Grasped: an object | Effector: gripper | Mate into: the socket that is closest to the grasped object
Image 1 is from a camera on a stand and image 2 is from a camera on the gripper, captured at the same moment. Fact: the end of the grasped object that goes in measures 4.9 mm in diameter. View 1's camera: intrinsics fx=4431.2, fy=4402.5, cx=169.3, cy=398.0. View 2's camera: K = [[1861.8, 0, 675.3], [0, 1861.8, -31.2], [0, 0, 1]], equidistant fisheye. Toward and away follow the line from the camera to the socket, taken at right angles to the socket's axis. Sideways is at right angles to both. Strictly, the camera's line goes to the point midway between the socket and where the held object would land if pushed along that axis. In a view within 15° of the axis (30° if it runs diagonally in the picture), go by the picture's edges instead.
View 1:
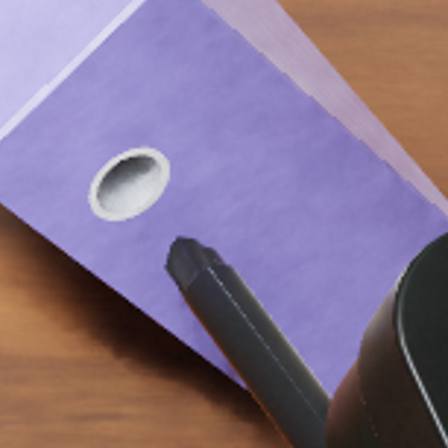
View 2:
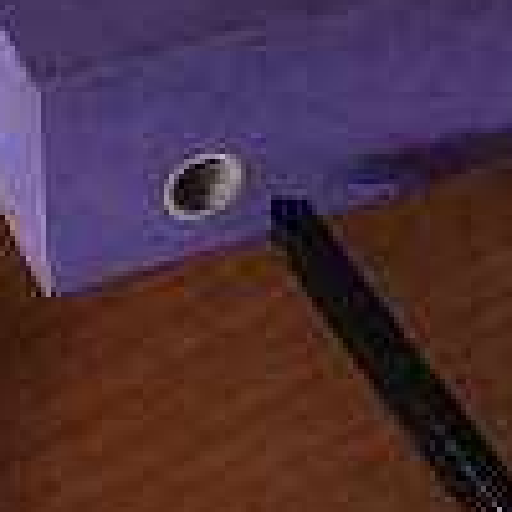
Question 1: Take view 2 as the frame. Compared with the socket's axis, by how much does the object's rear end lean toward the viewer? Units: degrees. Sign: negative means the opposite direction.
-2
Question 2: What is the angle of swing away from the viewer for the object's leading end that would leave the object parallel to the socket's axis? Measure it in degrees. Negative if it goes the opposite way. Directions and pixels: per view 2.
2
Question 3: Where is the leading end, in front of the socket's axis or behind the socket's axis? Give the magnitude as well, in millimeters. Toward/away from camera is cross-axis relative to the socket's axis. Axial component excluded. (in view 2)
behind, 2.8 mm
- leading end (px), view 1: (177, 241)
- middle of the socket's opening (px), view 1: (129, 184)
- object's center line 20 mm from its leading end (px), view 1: (294, 400)
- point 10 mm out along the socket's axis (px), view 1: (187, 258)
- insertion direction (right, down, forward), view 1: [-0.46, -0.62, 0.63]
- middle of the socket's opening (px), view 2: (203, 185)
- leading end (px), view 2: (275, 202)
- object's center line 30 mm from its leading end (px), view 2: (463, 458)
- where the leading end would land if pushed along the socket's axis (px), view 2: (257, 175)
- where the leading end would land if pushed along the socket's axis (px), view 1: (157, 215)
